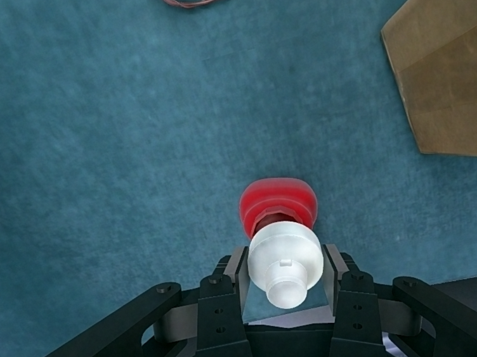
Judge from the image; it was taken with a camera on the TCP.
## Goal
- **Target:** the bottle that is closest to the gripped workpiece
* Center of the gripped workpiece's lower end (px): [285, 251]
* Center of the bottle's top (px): [278, 237]
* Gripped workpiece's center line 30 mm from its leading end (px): [286, 287]
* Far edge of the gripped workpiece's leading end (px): [285, 279]
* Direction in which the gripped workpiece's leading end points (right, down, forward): [-0.02, -0.48, 0.88]
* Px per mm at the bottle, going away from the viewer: 1.5
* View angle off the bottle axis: 20°
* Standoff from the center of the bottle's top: 17.3 mm
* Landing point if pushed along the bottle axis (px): [284, 241]
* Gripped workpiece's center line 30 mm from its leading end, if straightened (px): [286, 276]

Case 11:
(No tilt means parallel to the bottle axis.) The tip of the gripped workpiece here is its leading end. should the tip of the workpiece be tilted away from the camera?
yes

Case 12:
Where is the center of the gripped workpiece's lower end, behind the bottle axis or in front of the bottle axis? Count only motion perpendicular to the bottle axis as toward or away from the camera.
Behind

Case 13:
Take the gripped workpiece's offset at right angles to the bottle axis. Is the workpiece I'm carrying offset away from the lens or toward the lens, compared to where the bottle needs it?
It's offset away from the lens.
